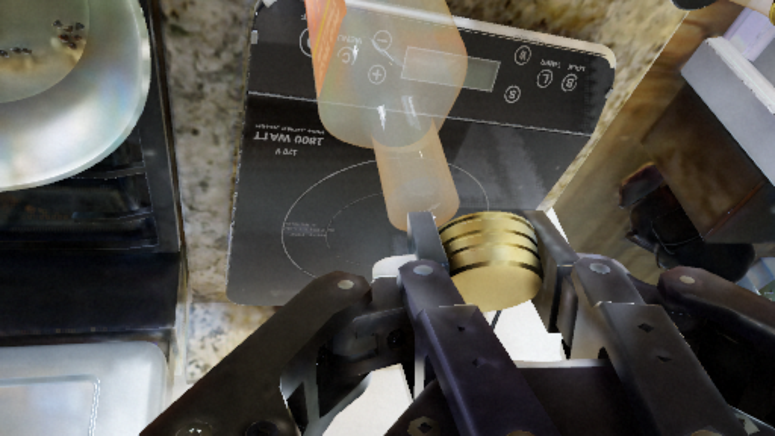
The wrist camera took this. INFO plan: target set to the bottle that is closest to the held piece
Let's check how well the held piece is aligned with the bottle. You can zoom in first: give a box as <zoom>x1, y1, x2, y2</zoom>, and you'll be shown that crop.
<zoom>340, 70, 640, 370</zoom>
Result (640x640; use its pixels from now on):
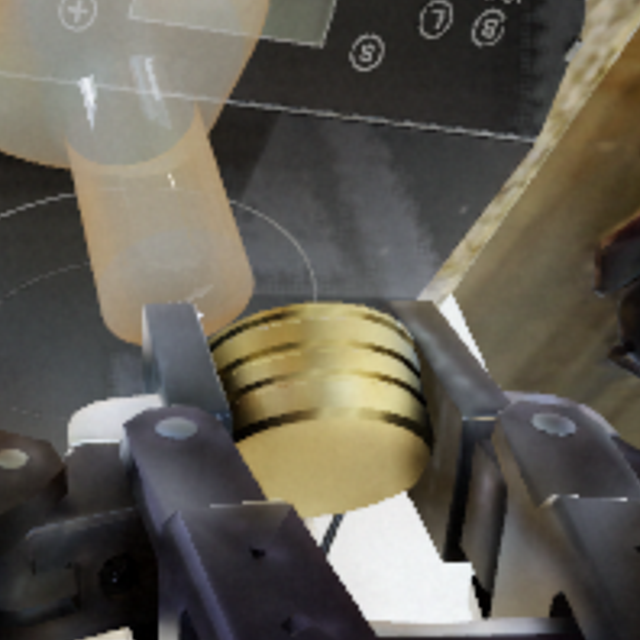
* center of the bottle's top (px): x=177, y=299
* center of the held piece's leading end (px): x=301, y=365
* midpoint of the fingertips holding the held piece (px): x=283, y=362
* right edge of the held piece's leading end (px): x=414, y=347
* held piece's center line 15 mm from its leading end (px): x=316, y=461
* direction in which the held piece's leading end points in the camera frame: [-0.03, -0.82, 0.57]
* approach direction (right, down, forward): [-0.16, -0.78, 0.61]
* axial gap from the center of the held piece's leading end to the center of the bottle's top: 23 mm
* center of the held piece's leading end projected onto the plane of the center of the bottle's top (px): x=259, y=242
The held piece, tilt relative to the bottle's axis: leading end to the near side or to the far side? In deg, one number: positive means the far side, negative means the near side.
-1
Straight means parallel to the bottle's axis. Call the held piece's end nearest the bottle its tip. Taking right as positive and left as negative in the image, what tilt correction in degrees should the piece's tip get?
-8°
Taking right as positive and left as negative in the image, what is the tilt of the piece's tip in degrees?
8°
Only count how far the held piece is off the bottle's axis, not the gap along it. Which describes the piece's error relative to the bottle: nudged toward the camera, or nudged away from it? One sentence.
It's nudged toward the camera.
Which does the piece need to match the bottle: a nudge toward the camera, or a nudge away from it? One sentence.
It needs a nudge away from the camera.
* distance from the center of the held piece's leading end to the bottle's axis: 17 mm
